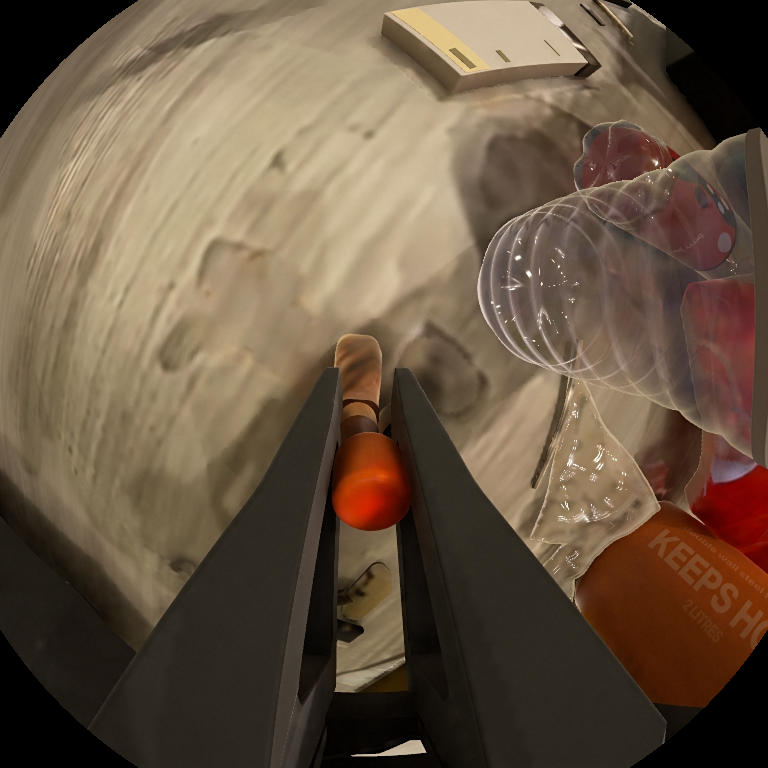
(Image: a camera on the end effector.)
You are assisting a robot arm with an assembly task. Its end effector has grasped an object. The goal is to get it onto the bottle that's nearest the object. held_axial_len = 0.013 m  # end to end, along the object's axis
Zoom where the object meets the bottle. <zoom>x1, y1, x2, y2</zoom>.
<zoom>290, 390, 420, 520</zoom>
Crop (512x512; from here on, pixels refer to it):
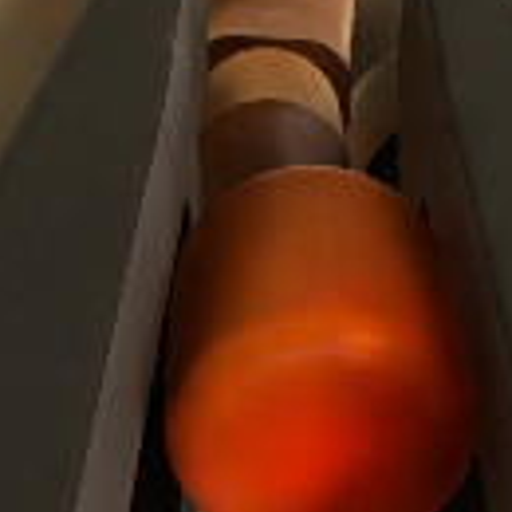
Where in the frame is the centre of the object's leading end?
(310, 277)
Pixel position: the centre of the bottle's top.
(269, 177)
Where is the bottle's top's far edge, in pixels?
(276, 251)
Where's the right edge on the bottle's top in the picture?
(352, 169)
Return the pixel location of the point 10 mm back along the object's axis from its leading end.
(319, 403)
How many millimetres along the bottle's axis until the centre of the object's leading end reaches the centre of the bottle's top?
12.4 mm
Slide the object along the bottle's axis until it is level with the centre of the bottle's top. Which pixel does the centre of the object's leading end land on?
(298, 173)
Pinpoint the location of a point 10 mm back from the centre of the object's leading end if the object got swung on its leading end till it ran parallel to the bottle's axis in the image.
(324, 394)
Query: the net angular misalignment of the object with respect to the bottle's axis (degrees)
3
